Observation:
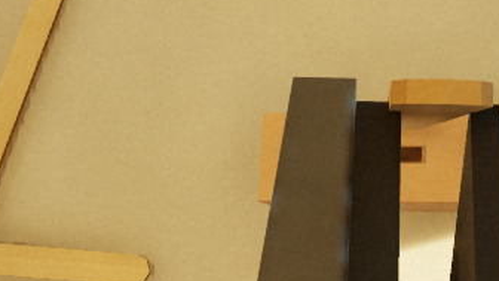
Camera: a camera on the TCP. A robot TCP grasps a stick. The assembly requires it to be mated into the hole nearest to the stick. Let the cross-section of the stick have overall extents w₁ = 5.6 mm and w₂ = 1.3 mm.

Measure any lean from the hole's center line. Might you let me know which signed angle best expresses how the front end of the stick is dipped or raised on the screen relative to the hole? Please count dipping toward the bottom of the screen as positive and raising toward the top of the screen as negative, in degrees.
-6°

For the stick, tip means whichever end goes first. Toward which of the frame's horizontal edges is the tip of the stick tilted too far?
Toward the top edge

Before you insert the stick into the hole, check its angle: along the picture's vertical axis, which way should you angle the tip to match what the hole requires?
Down

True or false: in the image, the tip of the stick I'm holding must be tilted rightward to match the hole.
True

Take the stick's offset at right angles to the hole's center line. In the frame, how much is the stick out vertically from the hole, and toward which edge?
4.5 mm, toward the top edge

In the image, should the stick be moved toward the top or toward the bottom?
Bottom

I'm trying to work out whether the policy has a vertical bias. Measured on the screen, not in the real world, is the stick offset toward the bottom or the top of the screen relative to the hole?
Top
